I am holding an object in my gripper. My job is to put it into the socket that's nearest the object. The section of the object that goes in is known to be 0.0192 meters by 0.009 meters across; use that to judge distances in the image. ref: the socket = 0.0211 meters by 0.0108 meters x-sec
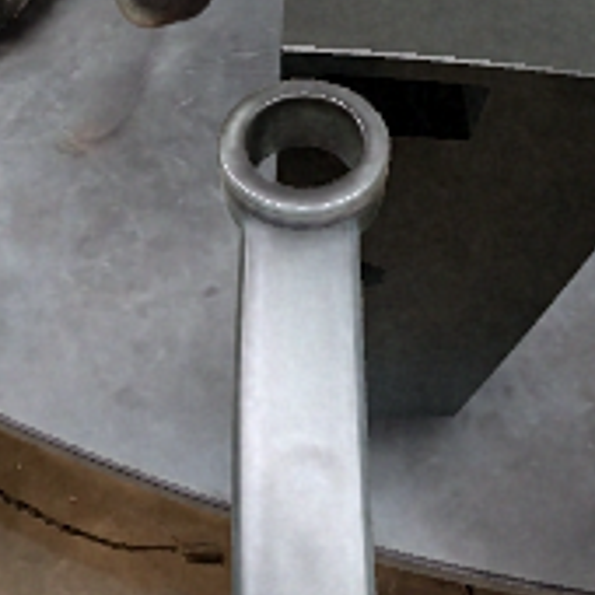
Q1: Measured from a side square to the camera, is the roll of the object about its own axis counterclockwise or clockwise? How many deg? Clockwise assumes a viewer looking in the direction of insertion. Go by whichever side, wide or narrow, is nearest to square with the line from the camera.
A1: counterclockwise, 1°
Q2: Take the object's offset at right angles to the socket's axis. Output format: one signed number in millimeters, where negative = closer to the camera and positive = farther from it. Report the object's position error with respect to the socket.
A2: -3.2
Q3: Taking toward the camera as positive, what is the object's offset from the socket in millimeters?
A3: 3.2 mm
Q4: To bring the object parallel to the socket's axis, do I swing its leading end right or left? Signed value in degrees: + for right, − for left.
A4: 0
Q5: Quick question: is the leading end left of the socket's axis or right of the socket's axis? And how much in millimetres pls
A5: left, 12.1 mm
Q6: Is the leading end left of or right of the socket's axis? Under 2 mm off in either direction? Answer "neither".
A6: left
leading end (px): [305, 102]
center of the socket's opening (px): [401, 109]
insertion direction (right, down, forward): [-0.02, -0.85, 0.53]
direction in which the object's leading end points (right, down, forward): [-0.02, -0.84, 0.54]
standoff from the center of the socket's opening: 1.1 mm
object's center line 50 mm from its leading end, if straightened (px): [302, 530]
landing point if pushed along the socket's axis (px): [305, 96]
